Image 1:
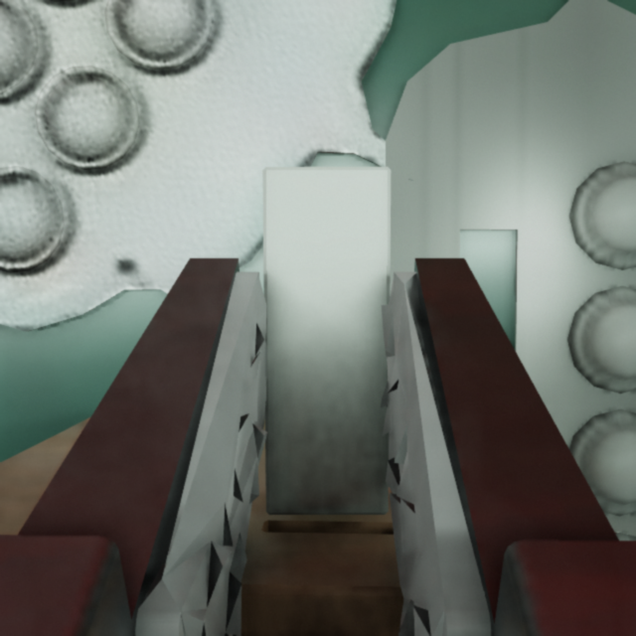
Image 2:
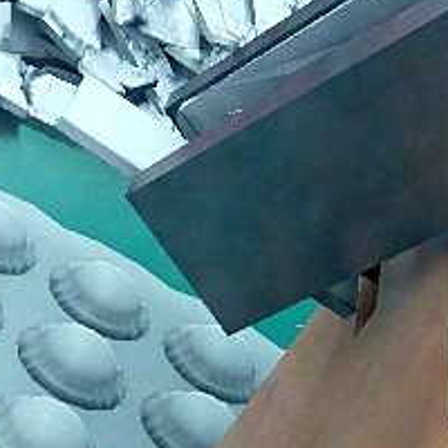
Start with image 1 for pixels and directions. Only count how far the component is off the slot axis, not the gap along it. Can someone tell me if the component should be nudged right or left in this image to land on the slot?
It should be nudged right.
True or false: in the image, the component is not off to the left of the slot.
False
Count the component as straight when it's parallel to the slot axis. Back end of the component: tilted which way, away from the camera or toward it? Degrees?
Toward the camera, 5°
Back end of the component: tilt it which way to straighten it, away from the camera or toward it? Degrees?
Away from the camera, 5°
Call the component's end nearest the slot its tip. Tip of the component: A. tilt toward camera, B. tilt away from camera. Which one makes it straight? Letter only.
A
